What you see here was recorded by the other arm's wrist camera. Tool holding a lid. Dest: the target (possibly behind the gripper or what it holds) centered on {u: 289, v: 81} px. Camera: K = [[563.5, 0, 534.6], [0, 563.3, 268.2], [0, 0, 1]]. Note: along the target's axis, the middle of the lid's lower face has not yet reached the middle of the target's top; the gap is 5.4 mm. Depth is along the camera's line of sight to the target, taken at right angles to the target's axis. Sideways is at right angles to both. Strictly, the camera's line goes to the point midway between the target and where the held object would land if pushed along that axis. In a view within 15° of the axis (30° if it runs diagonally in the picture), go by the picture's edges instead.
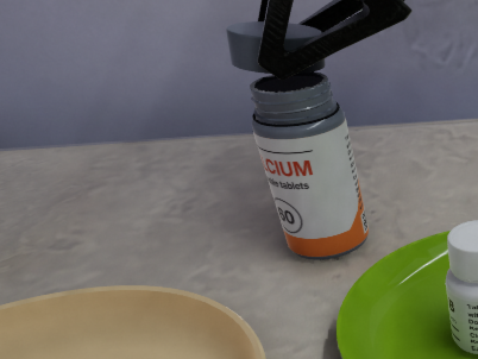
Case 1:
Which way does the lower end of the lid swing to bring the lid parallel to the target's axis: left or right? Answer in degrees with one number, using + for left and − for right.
-7.8

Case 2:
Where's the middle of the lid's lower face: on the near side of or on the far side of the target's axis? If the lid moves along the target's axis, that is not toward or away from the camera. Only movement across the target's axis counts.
far side

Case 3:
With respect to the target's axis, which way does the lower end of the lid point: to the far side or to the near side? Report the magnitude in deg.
0.8° to the near side

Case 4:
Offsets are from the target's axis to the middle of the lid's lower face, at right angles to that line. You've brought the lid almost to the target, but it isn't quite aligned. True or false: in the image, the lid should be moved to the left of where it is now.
False
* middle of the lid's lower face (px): (279, 63)
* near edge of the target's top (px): (292, 91)
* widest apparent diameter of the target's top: 78 px
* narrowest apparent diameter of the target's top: 21 px
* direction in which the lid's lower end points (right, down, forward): [-0.11, 0.85, 0.52]
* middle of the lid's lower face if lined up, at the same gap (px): (286, 71)
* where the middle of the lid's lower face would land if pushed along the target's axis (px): (282, 73)
